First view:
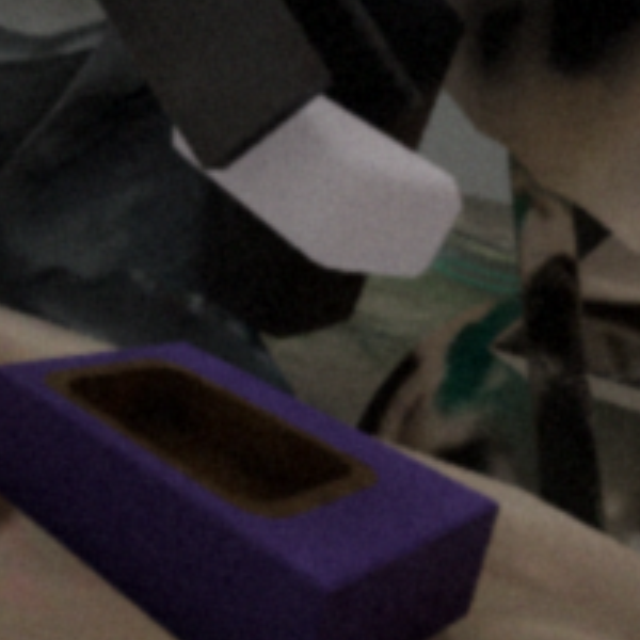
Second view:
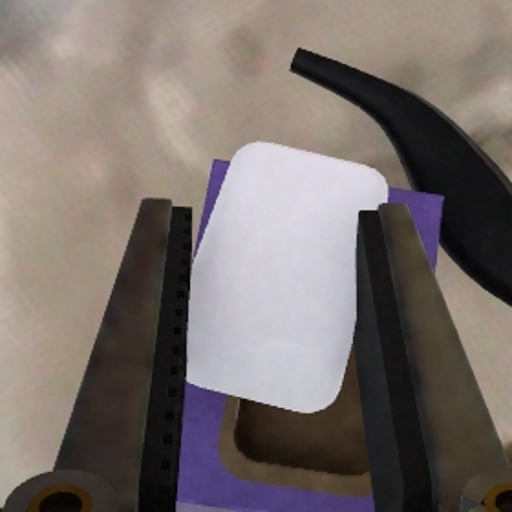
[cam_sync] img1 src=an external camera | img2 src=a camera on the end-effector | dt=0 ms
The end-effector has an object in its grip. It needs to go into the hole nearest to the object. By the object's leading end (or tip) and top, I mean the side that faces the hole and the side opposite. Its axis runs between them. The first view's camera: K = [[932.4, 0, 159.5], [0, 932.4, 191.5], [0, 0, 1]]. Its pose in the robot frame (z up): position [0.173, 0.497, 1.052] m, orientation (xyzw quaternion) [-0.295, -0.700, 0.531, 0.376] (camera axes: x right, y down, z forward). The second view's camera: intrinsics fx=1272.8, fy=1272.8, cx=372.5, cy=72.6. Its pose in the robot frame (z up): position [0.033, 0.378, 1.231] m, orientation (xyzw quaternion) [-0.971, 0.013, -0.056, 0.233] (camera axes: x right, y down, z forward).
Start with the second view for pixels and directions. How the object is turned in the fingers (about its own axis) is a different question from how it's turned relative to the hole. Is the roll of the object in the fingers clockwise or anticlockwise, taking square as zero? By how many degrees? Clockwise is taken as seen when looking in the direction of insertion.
15 degrees clockwise
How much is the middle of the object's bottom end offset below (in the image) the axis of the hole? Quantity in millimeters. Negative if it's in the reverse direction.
-0.7
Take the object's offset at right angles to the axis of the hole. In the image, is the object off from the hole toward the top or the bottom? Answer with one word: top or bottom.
top
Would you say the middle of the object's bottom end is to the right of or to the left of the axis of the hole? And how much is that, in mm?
8.4 mm left
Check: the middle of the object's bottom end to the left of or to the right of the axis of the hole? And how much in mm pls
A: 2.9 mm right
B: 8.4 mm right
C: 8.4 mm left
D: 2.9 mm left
C
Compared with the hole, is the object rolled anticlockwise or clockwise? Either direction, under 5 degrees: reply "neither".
clockwise
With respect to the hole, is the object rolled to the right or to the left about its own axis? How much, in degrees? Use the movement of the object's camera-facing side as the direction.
6 degrees left
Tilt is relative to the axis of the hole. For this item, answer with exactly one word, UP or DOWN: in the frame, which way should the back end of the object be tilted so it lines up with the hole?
DOWN
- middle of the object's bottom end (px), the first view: (287, 210)
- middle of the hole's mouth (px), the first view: (205, 424)
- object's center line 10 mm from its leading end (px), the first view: (317, 153)
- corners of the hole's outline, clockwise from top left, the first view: (53, 381), (169, 364), (365, 470), (255, 509)
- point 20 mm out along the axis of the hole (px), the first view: (235, 299)
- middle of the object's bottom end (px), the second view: (281, 297)
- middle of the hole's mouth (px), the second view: (319, 356)
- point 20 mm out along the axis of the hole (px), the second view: (327, 326)
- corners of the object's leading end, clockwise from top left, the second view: (241, 186), (380, 220), (327, 423), (169, 383)
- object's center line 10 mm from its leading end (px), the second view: (284, 262)
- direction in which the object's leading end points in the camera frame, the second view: [-0.11, 0.66, 0.74]
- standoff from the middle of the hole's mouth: 33.8 mm
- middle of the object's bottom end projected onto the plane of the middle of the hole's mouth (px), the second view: (274, 351)
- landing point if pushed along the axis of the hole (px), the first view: (237, 415)
